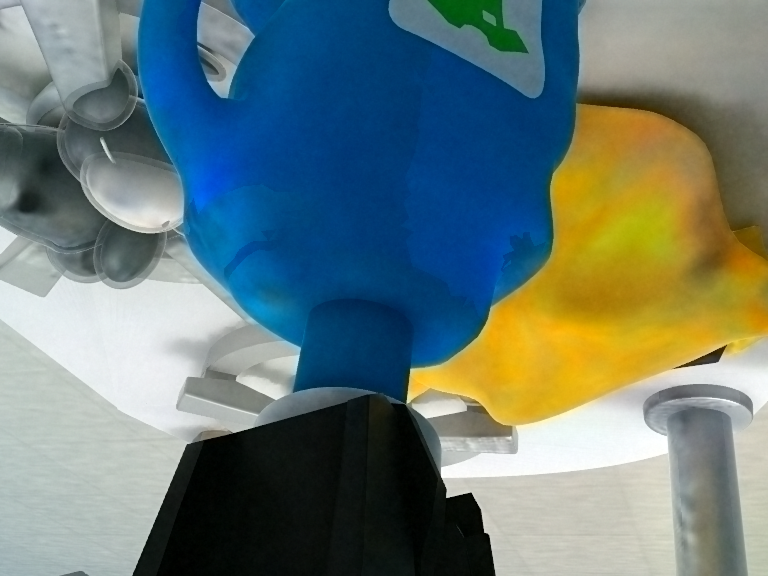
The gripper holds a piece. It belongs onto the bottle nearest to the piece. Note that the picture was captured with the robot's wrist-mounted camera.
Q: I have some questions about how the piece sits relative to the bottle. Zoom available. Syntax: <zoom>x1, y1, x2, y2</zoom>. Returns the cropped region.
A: <zoom>230, 250, 520, 540</zoom>
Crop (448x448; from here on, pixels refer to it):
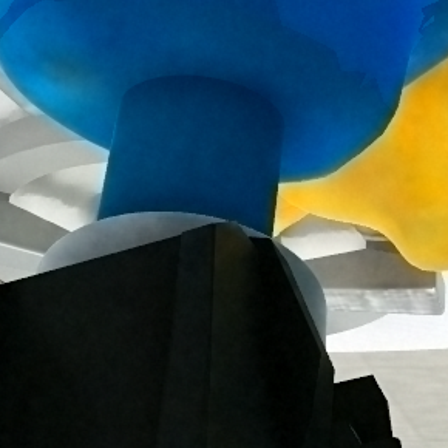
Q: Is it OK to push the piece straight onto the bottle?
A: Not yet. Swing the piece's back end 11.4 degrees away from the camera, pivoting on its leading end. Then guide it straight on.
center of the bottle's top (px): (183, 241)
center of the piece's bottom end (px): (180, 297)
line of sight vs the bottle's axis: 65.6 degrees
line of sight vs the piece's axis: 56.5 degrees
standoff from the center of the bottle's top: 5 mm
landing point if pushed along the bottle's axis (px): (188, 242)
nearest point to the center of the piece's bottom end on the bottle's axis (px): (175, 297)
